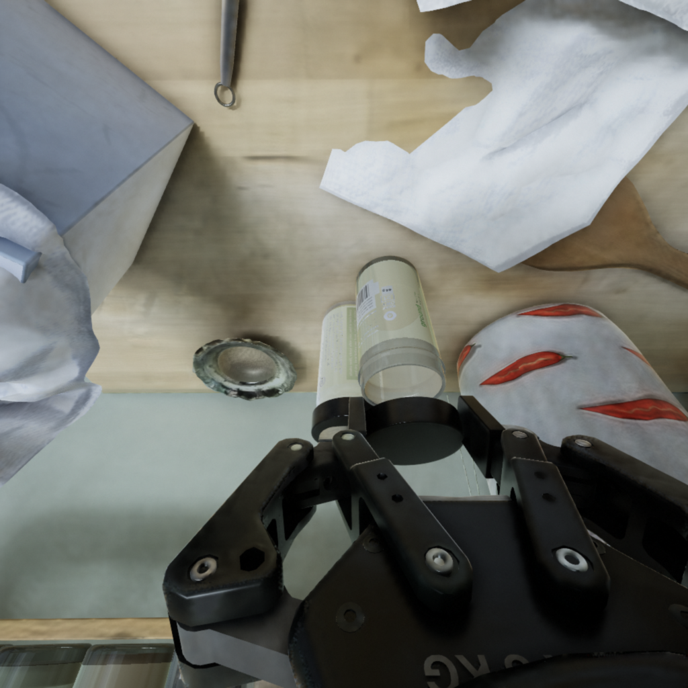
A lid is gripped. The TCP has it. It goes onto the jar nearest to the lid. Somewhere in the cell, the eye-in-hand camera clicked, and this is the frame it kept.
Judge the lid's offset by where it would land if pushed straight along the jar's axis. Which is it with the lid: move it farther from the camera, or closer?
Move it closer to the camera, 3.8 mm.
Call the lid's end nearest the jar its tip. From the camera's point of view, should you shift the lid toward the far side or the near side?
The near side
